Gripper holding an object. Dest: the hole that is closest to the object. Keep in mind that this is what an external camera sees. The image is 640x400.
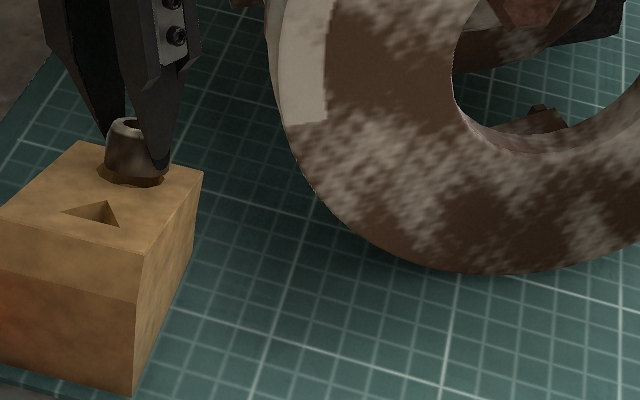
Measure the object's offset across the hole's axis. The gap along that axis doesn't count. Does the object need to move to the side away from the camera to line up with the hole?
Yes
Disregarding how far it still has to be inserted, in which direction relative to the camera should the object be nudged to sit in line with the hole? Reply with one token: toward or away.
away
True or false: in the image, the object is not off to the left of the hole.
True
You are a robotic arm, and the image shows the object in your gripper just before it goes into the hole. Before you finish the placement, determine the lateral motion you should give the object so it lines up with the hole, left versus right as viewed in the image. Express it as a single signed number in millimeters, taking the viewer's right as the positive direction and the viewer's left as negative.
-1.4 mm
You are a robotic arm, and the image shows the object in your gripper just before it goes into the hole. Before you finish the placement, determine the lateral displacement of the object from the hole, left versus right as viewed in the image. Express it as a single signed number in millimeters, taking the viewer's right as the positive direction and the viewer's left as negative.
+1.4 mm
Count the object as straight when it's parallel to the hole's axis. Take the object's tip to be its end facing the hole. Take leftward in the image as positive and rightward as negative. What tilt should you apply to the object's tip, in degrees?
2°
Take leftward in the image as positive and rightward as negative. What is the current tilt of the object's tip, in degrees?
-2°
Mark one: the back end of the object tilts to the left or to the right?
left
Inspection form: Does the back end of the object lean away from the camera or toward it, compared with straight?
The back end leans 5° away from the camera.
